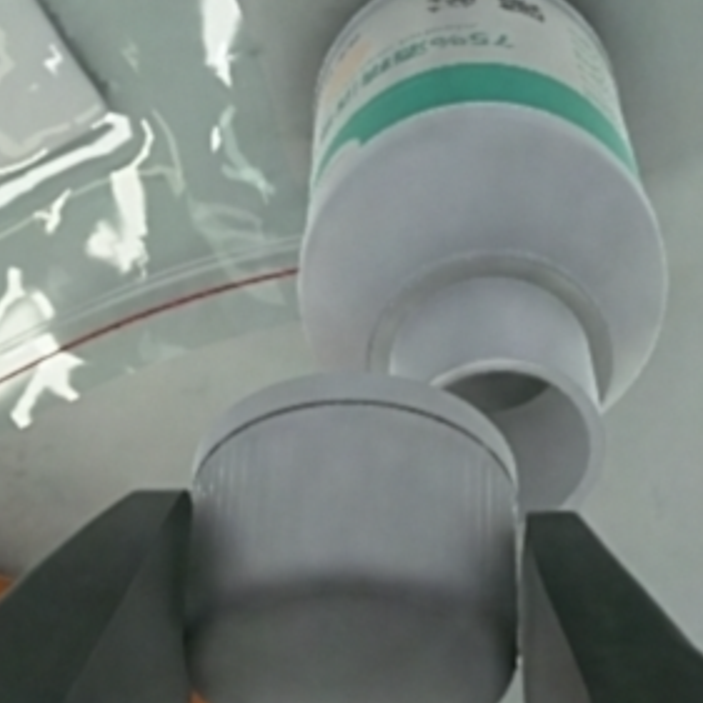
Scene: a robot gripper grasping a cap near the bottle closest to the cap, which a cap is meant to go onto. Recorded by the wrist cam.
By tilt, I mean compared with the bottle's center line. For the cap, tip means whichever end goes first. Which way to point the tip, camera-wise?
Away from the camera.

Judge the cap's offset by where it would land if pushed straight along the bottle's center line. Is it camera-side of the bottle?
Yes.

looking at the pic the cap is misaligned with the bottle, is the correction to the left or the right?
to the right

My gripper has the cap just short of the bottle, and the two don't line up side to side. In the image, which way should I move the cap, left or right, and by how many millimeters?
Right, 13.8 mm

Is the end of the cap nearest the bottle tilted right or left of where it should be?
right
